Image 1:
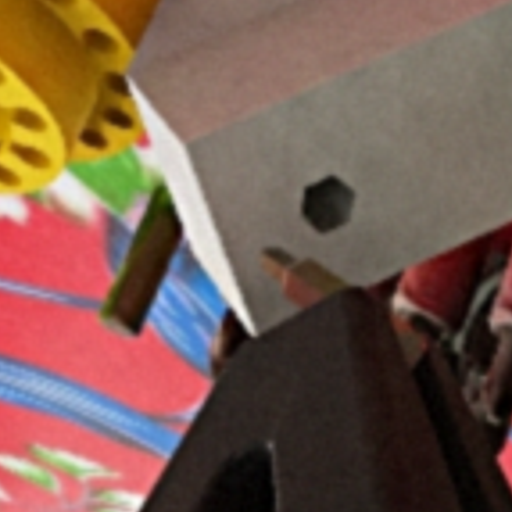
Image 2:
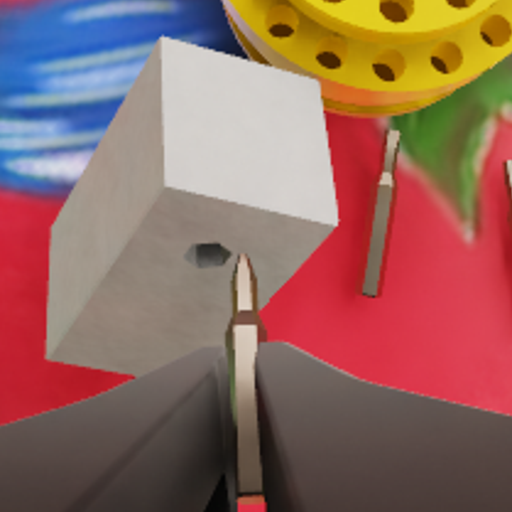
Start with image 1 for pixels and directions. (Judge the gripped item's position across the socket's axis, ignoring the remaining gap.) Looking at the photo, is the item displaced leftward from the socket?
Yes
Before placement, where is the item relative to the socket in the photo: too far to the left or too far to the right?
It's too far to the left.
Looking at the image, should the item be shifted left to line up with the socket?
No
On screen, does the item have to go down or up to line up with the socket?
Up
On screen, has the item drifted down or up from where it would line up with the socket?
Down
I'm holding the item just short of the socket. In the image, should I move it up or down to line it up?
up
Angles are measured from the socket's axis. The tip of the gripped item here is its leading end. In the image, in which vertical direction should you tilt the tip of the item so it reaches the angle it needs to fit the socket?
Up
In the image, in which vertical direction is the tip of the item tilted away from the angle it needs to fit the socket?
Down
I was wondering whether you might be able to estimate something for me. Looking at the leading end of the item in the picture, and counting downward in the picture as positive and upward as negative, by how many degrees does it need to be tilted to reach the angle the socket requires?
-4°
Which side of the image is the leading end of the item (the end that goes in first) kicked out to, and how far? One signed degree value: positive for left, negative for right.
6°
